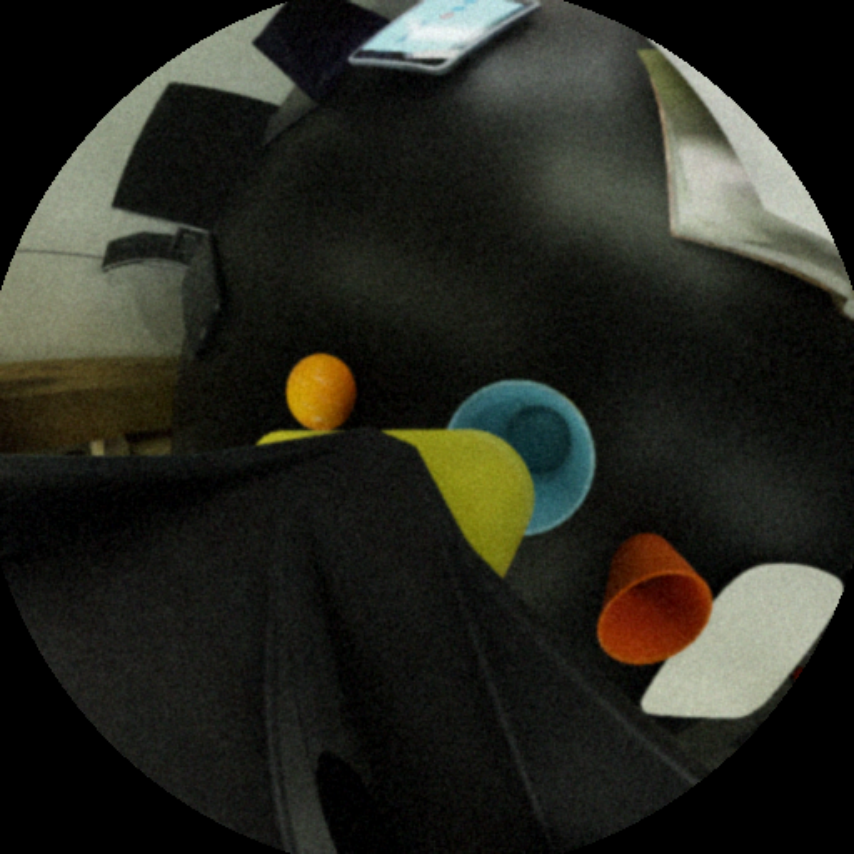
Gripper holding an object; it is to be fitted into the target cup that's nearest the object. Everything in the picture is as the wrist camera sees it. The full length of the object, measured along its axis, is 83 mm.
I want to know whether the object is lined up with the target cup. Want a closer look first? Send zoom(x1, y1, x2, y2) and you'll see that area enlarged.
zoom(360, 280, 680, 600)
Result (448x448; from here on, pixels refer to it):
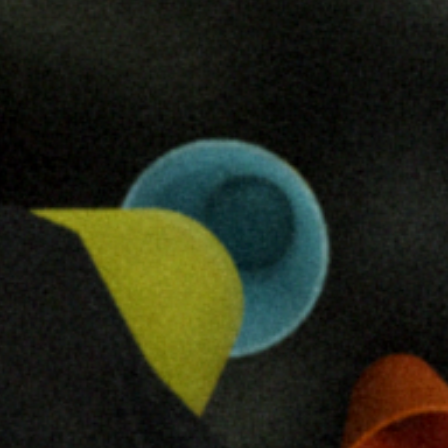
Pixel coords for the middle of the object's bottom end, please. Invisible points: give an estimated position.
[161, 295]
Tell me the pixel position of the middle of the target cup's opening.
[216, 253]
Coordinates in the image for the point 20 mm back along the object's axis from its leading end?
[126, 317]
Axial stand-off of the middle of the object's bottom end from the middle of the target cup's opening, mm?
Can't tell exactly from this far: roughly 12 to 28 mm. A closer look would help.
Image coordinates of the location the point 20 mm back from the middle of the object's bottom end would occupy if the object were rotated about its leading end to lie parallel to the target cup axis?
[136, 315]
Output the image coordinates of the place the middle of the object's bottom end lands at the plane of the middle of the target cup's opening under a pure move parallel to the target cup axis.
[182, 277]
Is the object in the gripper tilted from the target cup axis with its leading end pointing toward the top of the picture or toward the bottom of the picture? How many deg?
Up, 3°
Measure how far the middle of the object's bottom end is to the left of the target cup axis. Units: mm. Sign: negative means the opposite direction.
12.0
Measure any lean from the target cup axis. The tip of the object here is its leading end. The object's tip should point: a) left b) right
a
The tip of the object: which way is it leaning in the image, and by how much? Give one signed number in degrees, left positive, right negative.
-9°
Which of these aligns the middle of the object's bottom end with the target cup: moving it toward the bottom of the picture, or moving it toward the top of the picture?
Up
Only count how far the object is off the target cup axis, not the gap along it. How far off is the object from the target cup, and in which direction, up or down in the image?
9.9 mm down
